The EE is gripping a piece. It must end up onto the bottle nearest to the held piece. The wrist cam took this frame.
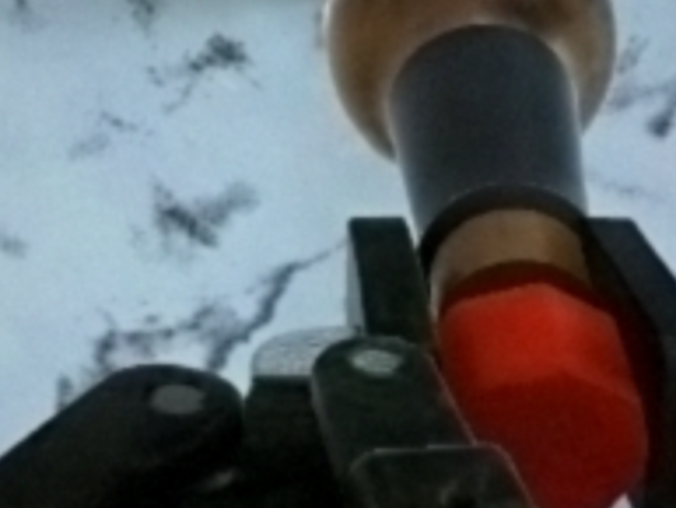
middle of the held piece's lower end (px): [516, 372]
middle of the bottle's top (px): [519, 331]
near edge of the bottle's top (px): [509, 259]
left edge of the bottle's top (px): [434, 342]
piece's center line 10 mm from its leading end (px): [533, 431]
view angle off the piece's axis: 40 deg
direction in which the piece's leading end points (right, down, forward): [-0.07, -0.54, 0.84]
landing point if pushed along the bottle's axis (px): [508, 318]

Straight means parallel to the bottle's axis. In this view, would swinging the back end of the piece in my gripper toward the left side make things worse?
No

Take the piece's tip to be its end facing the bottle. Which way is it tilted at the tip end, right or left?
left

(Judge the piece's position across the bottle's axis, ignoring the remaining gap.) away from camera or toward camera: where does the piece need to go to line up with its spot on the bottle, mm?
away from camera, 2 mm

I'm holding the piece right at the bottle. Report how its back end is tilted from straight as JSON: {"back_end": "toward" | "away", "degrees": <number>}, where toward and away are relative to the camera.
{"back_end": "away", "degrees": 3}

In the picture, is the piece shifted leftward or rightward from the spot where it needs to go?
It's shifted leftward.
